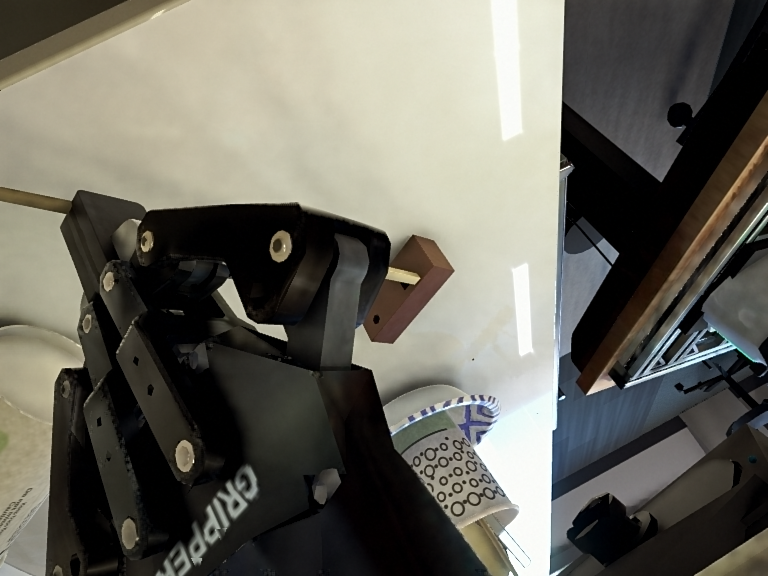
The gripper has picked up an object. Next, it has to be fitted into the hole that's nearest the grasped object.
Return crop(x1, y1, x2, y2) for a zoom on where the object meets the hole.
crop(370, 240, 470, 340)
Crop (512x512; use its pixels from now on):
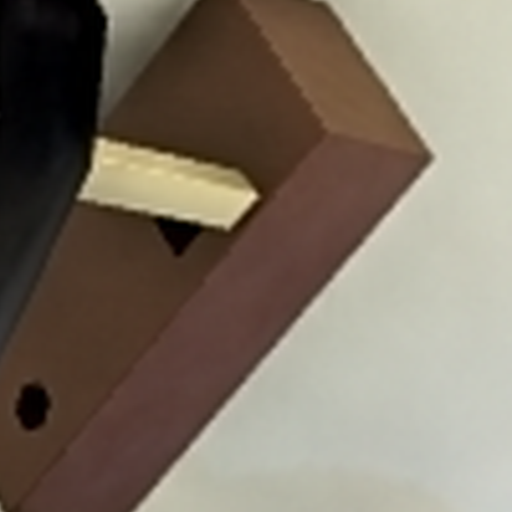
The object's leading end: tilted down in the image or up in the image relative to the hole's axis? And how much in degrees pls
0°
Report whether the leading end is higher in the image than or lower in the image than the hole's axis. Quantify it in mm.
3.0 mm higher
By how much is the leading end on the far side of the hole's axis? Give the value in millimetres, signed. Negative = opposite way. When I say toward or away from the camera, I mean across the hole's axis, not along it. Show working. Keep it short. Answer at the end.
Leading end at [232, 199], hole at [185, 216]
Gap along the axis ≈ 1.8 mm
Pushed straight in, it lands at [243, 201]
Its miss has a component of 54.3 px towards the camera
Scale that way ≈ 6.01 px/mm
Offset = 54.3 / 6.01 = 9.0 mm
Answer: -9.0
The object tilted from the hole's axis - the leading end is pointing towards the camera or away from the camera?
away
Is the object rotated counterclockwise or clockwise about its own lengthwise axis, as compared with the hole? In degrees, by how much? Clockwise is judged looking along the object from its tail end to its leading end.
Hard to tell from this view: somewhere between 11° clockwise and 26° counterclockwise. I'd look again from closer, or from another side.
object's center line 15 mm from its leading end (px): [157, 183]
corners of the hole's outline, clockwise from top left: [192, 171], [217, 211], [177, 260], [153, 220]
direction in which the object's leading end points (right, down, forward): [0.60, 0.10, 0.80]
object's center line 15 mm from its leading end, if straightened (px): [137, 178]
